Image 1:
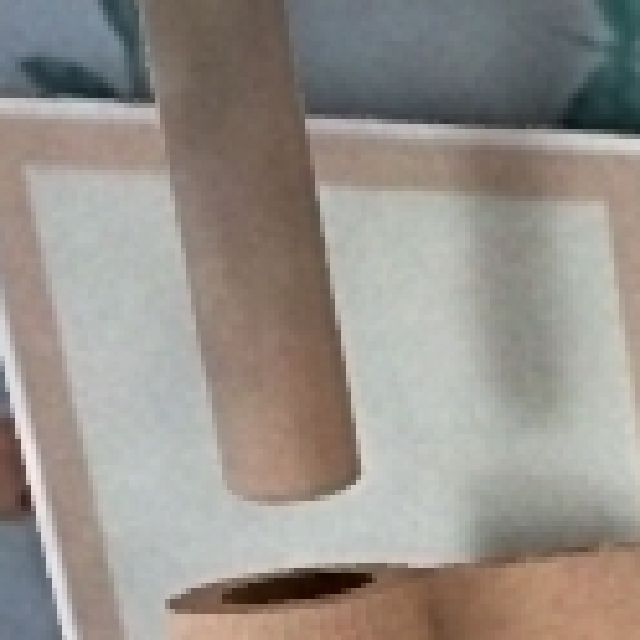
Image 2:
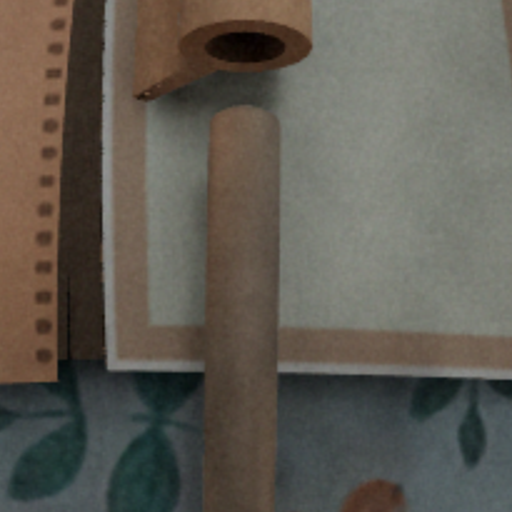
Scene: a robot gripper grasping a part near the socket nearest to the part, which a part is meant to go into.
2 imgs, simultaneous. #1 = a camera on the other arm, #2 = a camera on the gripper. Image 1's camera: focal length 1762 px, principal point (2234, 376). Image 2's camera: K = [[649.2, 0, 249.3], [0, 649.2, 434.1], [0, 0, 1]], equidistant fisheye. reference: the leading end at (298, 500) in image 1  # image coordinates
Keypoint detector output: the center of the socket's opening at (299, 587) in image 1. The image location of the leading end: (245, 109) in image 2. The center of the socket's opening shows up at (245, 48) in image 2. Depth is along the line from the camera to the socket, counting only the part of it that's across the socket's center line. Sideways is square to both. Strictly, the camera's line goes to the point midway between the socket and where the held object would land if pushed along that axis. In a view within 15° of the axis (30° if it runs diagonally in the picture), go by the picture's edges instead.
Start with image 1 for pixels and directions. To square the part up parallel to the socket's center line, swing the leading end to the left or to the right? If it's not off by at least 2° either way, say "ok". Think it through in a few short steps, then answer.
Leading end at (298, 500)
50 mm back along its center line: (250, 218)
If it were straight, that would be at (255, 217)
The difference has a component of 5.3 px to the left
At about 8.75 px/mm, that's 5.3 / 8.75 = 0.6 mm
Its tail end leans asin(0.6 / 50) = 1° that way, so its leading end points to the right
=> ok

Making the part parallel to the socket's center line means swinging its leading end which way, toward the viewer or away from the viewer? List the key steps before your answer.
If it were straight, the part would be seen about 78° from end-on
It's seen about 77° from end-on
Its tail end leans 78 - 77 = 1° toward the viewer, so its leading end points away from the viewer
=> toward

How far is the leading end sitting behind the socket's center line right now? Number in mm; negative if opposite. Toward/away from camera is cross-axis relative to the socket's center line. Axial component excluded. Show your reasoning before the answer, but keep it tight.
Image 1: leading end at (298, 500), socket at (299, 587)
Image 2: leading end at (245, 109), socket at (245, 48)
Let g be the gap along the axis, d the offset away from image 1's camera, and s the offset to the right in image 1
s ≈ 1.5 mm
In image 1 it looks 15.3 mm out along the axis: 0.97 g + 0.23 d = 15.3
In image 2 it looks 0.1 mm across the axis (right is positive): 0.75 d - 0.66 s = 0.1
Solving: g = 15.4 mm, d = 1.5 mm
=> +1.5
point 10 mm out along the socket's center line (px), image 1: (290, 532)
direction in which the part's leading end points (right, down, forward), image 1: [-0.06, 0.98, 0.20]
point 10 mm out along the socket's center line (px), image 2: (245, 86)
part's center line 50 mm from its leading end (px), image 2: (241, 321)
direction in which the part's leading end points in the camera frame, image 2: [0.02, -0.99, -0.14]
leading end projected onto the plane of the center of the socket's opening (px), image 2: (245, 51)
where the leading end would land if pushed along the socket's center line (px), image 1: (310, 584)

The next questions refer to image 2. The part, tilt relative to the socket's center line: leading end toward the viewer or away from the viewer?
away
